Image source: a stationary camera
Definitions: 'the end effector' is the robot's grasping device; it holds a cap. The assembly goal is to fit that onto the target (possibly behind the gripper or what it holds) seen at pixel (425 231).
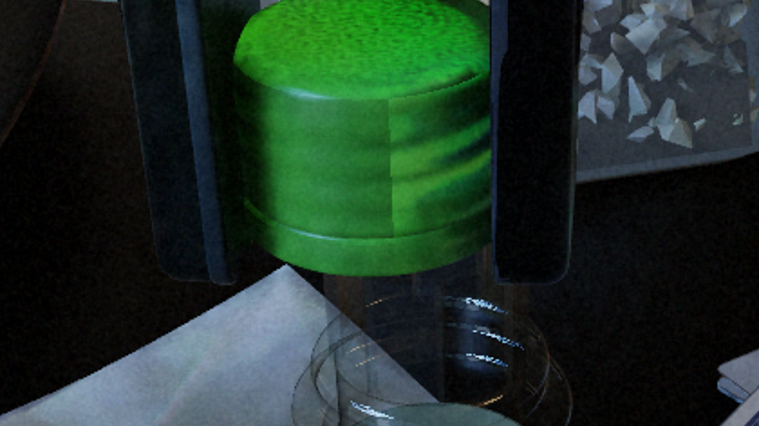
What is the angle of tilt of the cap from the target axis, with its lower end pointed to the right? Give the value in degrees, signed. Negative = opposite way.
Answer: 0
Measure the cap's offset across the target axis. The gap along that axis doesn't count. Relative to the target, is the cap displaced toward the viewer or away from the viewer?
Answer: Toward the viewer
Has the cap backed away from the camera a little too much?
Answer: No
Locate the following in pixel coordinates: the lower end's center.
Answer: (378, 207)
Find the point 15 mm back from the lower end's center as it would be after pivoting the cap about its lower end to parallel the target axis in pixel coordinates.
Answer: (370, 60)
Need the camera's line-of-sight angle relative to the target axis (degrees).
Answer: 59 deg
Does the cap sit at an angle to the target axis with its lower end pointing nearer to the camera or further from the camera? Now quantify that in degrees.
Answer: Nearer, 1 deg
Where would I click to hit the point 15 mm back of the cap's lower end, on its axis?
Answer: (371, 59)
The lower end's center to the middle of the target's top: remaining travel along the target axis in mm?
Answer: 5.7 mm
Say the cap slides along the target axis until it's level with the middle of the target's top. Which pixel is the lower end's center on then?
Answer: (380, 258)
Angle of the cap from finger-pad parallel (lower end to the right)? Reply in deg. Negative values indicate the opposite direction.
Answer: 0
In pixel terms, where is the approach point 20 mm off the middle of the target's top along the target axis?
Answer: (418, 42)
